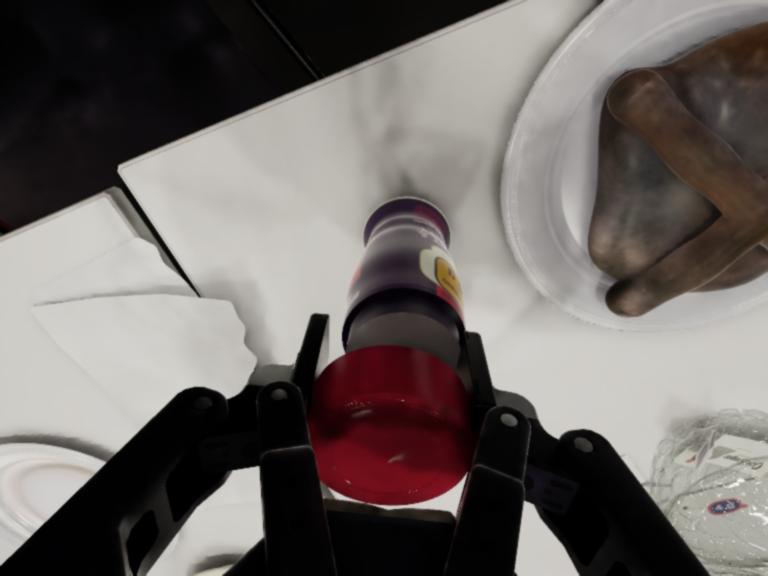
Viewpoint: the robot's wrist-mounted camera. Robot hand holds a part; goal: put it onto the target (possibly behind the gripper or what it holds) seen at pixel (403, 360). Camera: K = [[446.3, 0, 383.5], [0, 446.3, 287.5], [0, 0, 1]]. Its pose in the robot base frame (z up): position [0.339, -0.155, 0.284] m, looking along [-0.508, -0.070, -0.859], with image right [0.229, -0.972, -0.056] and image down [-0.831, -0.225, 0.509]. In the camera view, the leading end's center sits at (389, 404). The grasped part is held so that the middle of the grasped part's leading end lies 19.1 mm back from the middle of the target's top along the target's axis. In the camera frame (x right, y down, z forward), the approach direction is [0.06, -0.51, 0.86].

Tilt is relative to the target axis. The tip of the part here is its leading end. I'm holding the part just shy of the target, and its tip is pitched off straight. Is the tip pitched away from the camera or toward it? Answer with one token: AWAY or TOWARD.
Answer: TOWARD
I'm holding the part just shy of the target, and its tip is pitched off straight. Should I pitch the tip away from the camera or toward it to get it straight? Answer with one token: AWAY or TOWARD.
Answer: AWAY
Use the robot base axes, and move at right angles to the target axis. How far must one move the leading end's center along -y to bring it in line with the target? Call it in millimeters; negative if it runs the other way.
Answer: 3.3
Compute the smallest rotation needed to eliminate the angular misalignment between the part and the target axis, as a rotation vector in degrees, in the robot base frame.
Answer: [-1, 2, 0]
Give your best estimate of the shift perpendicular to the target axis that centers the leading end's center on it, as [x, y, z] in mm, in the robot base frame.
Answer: [3.3, -3.3, 0.0]
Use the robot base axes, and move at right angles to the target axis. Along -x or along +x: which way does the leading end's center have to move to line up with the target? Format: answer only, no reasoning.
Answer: +x
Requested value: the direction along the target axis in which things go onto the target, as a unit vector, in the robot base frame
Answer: [0.00, 0.00, -1.00]
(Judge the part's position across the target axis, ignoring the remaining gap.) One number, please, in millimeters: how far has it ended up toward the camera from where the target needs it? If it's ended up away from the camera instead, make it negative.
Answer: -2.6 mm
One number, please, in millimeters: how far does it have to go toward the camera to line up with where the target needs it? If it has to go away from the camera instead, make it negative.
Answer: +2.6 mm
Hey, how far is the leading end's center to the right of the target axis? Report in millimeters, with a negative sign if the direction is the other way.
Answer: -3.9
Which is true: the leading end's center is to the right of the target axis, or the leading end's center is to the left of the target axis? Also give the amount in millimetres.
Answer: 3.9 mm left
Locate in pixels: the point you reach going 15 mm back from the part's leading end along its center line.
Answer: (387, 441)
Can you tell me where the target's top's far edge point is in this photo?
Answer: (400, 403)
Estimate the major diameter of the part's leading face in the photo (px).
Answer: 155
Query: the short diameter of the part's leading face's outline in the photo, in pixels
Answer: 109
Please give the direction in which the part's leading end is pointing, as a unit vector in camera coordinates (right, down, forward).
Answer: [0.05, -0.53, 0.84]
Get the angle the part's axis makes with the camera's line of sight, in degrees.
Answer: 47
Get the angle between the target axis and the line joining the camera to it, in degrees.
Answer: 40
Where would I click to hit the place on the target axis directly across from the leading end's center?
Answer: (401, 399)
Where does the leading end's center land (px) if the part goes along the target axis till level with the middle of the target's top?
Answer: (392, 365)
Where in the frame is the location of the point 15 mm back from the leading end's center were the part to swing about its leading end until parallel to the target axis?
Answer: (387, 440)
